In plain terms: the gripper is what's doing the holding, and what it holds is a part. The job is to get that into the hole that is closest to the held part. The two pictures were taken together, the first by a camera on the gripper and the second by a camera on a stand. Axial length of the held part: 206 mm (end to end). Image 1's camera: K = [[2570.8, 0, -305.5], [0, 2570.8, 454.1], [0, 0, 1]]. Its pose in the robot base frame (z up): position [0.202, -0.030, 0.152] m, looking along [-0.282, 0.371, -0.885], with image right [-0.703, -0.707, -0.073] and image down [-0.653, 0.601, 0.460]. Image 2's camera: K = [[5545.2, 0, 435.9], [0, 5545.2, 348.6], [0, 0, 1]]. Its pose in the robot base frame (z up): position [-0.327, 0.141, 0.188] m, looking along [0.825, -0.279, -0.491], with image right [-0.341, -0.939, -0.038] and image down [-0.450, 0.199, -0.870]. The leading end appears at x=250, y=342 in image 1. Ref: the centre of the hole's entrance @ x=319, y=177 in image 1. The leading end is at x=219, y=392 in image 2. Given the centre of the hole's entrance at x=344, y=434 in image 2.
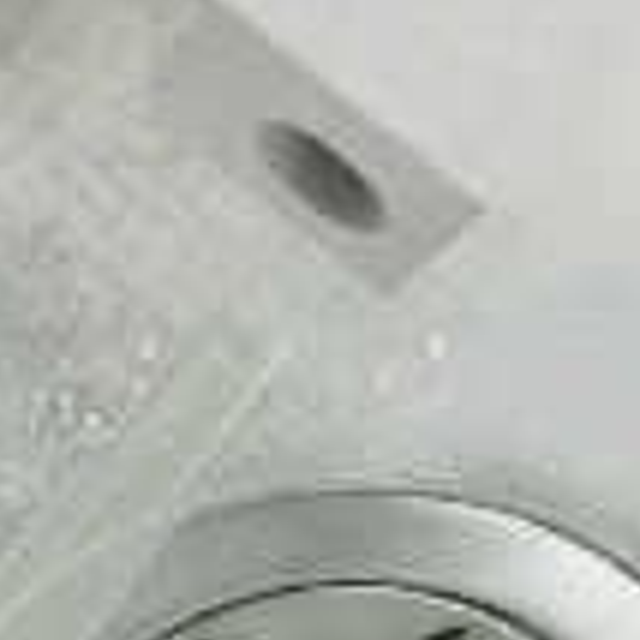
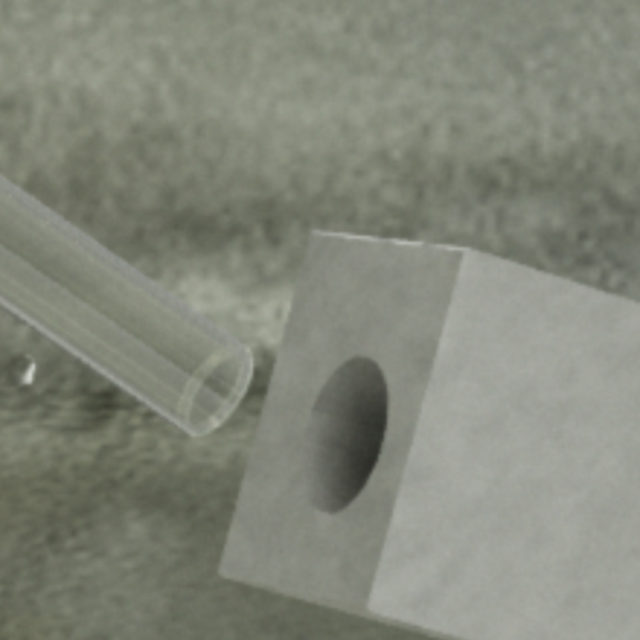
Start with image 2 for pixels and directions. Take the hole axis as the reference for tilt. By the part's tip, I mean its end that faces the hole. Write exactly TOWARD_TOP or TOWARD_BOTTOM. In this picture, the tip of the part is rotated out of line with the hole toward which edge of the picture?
TOWARD_BOTTOM
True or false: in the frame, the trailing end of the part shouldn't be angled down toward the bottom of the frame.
False
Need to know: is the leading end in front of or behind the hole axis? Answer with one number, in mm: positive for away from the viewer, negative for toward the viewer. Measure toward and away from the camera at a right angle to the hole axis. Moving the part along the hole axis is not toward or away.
-5.0
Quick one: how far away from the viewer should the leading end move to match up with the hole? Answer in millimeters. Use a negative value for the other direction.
5.0
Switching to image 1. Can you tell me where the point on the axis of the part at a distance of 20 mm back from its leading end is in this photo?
x=132, y=490
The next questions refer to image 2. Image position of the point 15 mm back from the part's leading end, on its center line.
x=98, y=309
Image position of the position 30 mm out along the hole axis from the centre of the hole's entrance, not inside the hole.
x=73, y=352
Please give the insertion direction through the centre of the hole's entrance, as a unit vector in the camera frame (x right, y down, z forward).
[0.83, 0.26, 0.49]
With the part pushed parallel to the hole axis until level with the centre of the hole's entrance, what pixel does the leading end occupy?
x=369, y=438
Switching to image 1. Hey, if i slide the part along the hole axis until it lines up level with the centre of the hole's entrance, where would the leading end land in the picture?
x=361, y=210
